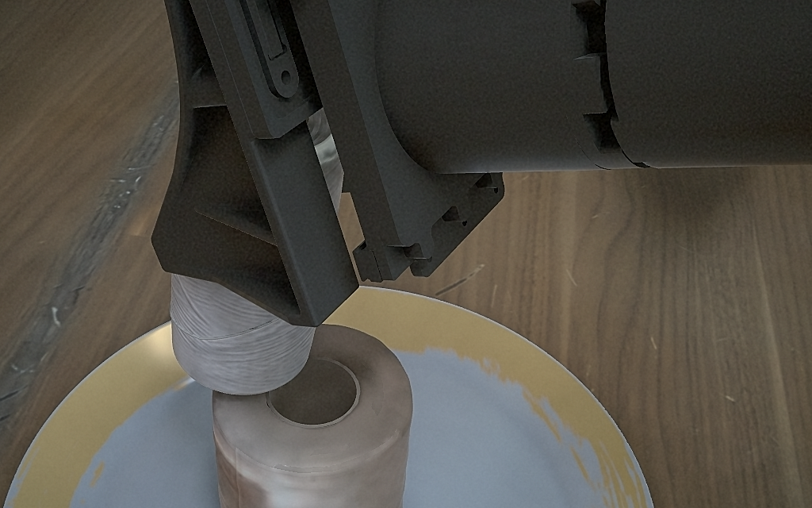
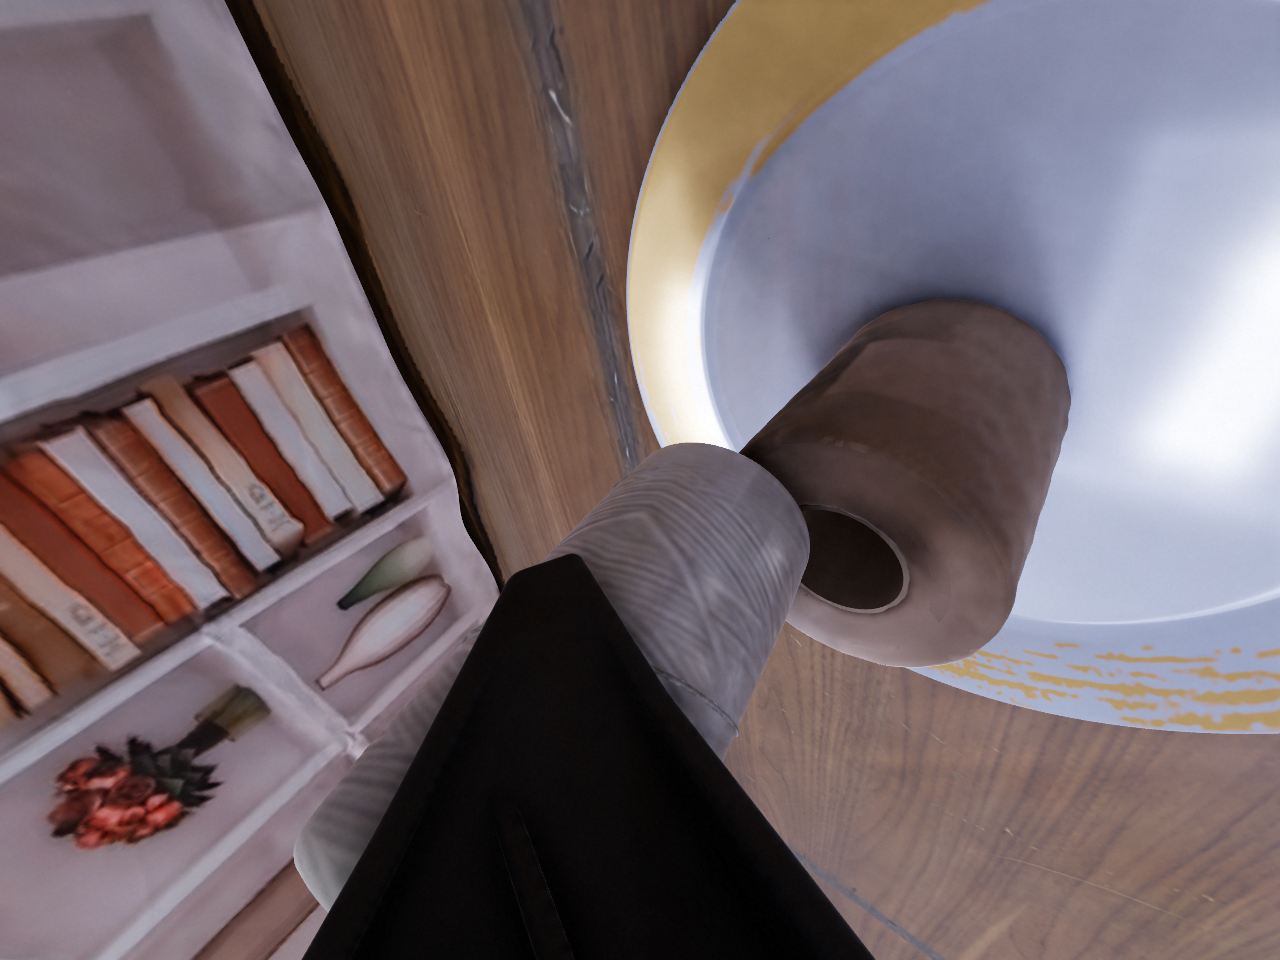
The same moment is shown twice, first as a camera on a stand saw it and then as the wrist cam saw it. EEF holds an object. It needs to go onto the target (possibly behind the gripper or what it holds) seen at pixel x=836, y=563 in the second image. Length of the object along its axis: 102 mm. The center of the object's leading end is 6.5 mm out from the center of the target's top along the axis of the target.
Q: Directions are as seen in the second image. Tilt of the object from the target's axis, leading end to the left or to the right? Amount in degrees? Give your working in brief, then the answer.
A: Leading end at (719, 516)
30 mm back along its center line: (663, 599)
If it were straight, that would be at (650, 593)
The difference has a component of 14.4 px to the right
At about 4.47 px/mm, that's 14.4 / 4.47 = 3.2 mm
Its tail end leans asin(3.2 / 30) = 6° that way, so its leading end points to the left
Final answer: left, 6°

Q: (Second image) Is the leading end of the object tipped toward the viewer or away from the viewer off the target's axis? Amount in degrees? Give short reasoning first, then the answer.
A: Leading end at (719, 516)
30 mm back along its center line: (663, 599)
If it were straight, that would be at (650, 593)
The difference has a component of 3.6 px toward the viewer
At about 2.13 px/mm, that's 3.6 / 2.13 = 1.7 mm
Its tail end leans asin(1.7 / 30) = 3° that way, so its leading end points away from the viewer
Final answer: away, 3°

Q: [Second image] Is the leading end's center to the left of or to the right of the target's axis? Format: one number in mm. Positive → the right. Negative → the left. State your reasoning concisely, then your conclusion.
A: Leading end at (719, 516), target at (836, 563)
Gap along the axis ≈ 6.5 mm
Pushed straight on, it lands at (732, 502)
Its miss has a component of 119.8 px to the left
Scale that way ≈ 4.05 px/mm
Offset = 119.8 / 4.05 = 29.6 mm
Final answer: -29.6

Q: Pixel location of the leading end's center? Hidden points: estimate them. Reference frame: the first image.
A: (241, 347)

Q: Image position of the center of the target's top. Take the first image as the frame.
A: (314, 389)

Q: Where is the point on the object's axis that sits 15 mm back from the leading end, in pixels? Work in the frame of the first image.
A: (244, 318)

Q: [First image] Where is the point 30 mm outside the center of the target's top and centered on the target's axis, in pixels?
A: (314, 328)

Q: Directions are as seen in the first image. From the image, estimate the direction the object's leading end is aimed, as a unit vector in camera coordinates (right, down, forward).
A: [-0.18, 0.74, 0.64]

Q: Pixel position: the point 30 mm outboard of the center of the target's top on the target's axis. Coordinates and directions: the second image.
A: (780, 653)

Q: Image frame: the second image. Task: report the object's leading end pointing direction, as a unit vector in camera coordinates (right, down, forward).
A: [0.52, -0.57, 0.64]

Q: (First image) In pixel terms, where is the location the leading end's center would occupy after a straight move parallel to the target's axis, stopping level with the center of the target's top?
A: (242, 360)
